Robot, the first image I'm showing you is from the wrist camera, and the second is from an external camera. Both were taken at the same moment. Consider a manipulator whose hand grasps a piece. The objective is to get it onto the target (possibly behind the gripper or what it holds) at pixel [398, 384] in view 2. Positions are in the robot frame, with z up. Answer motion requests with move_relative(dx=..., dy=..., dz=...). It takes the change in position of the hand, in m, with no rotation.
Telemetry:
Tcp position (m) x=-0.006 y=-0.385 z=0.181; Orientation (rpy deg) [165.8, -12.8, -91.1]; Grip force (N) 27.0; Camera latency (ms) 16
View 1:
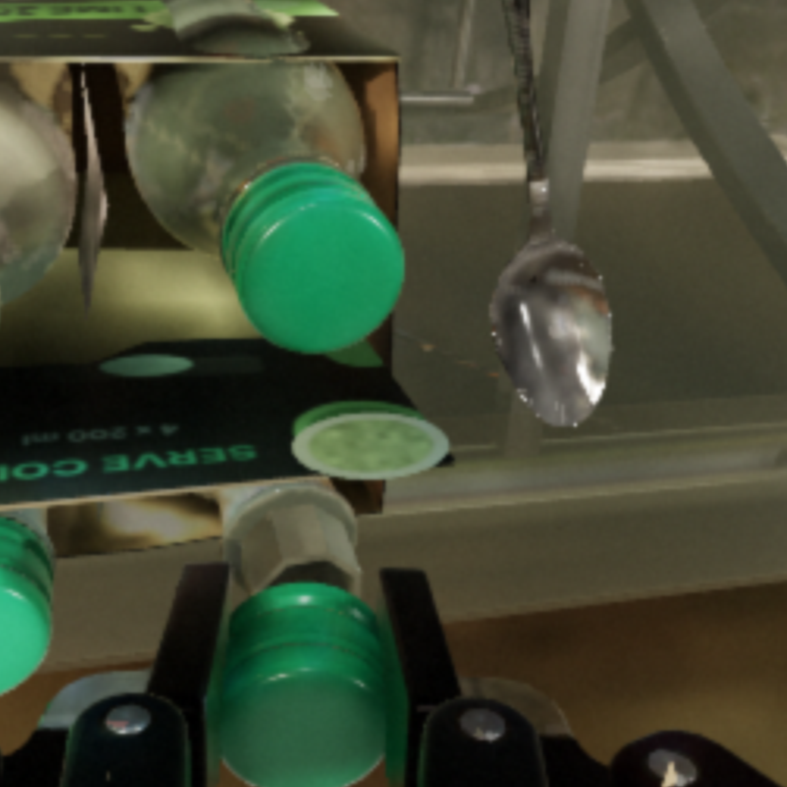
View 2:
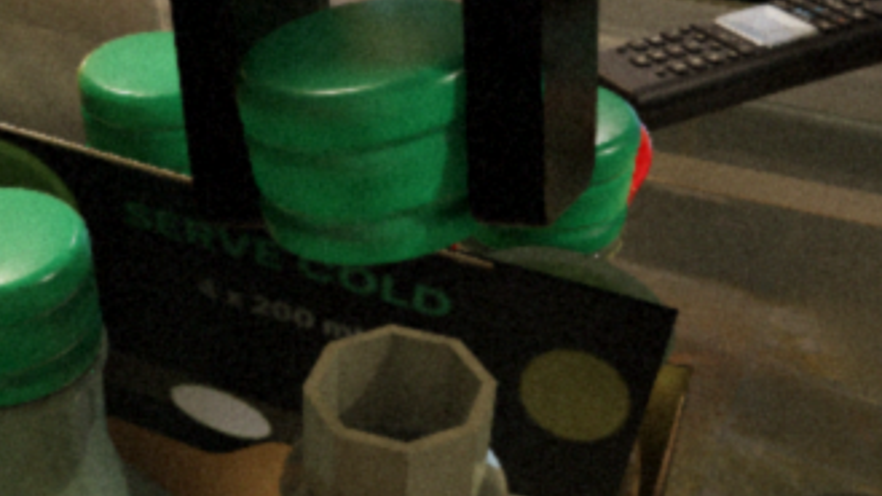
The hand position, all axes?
x=-0.006 y=-0.385 z=0.181
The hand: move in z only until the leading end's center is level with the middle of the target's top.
move_relative(dx=0.000, dy=0.000, dz=-0.017)
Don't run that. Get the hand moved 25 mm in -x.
move_relative(dx=-0.025, dy=0.000, dz=0.000)
